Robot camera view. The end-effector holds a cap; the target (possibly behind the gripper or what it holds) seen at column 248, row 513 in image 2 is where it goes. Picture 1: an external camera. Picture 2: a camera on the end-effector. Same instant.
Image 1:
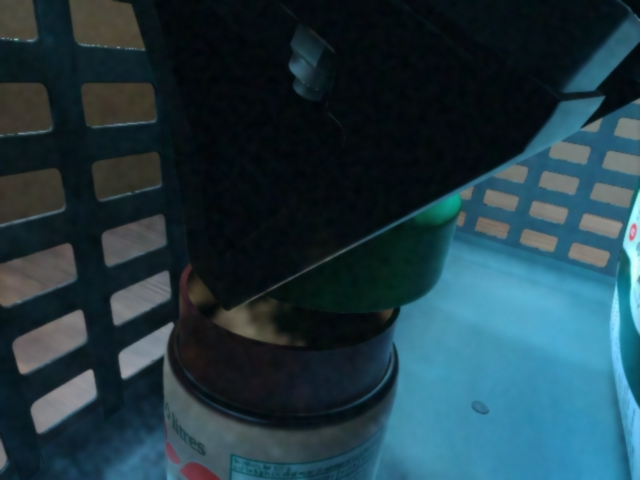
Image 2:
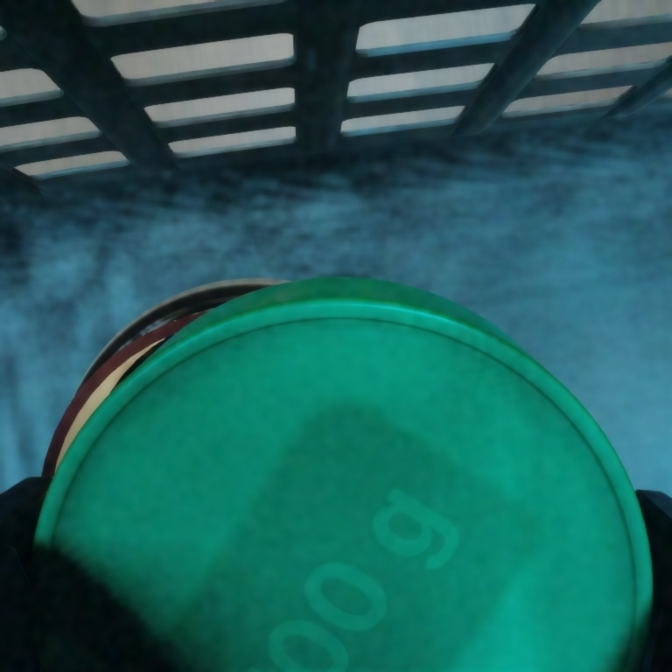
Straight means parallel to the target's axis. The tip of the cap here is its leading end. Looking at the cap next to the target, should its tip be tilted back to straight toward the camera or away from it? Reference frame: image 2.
Its tip should be tilted back away from the camera.

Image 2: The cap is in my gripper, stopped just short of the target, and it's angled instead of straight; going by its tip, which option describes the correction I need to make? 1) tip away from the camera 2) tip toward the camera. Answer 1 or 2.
1

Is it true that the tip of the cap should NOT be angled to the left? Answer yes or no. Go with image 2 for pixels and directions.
no

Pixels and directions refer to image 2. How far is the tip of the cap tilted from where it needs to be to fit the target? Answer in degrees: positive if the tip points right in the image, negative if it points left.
+4°
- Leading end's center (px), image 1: x=324, y=237
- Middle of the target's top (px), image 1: x=293, y=282
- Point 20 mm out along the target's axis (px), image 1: x=301, y=213
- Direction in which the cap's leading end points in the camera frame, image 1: [-0.14, 0.86, 0.48]
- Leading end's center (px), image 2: x=340, y=533
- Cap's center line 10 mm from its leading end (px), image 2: x=340, y=568
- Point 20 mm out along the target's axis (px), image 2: x=240, y=566
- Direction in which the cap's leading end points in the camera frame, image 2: [0.00, -0.15, 0.99]
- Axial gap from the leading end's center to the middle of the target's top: 10.0 mm
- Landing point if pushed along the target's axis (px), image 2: x=335, y=510
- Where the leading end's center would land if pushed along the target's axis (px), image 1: x=320, y=268
